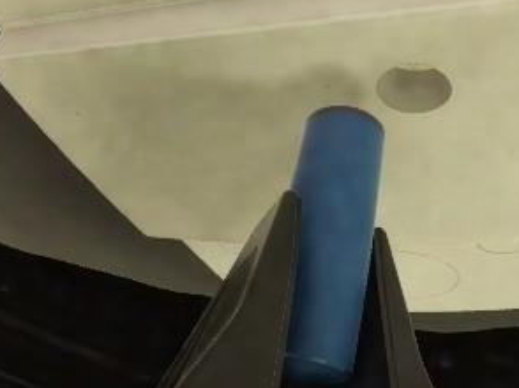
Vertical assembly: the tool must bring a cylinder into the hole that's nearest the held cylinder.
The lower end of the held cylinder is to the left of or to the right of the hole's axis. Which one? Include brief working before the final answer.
Leading end at (344,130), hole at (413,90)
Gap along the axis ≈ 15.1 mm
Pushed straight in, it lands at (353,74)
Its miss has a component of 61.9 px to the left
Scale that way ≈ 4.54 px/mm
Offset = 61.9 / 4.54 = 13.6 mm
=> left

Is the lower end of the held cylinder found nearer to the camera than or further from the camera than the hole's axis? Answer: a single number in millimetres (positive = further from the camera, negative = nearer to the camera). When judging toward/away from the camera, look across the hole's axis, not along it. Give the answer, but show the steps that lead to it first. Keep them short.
Leading end at (344,130), hole at (413,90)
Gap along the axis ≈ 15.1 mm
Pushed straight in, it lands at (353,74)
Its miss has a component of 10.9 px nearer to the camera
Scale that way ≈ 2.97 px/mm
Offset = 10.9 / 2.97 = 3.7 mm
=> -3.7

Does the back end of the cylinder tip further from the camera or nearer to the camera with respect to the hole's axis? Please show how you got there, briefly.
Leading end at (344,130)
30 mm back along its center line: (320,264)
If it were straight, that would be at (322,269)
The difference has a component of 3.8 px nearer to the camera
At about 2.13 px/mm, that's 3.8 / 2.13 = 1.8 mm
Its back end leans asin(1.8 / 30) = 3° that way, so its leading end points further from the camera
=> nearer
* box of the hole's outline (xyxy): [376, 64, 451, 114]
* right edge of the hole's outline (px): (451,93)
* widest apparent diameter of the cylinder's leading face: 81 px
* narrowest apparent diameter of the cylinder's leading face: 51 px
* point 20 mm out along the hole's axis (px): (409,167)
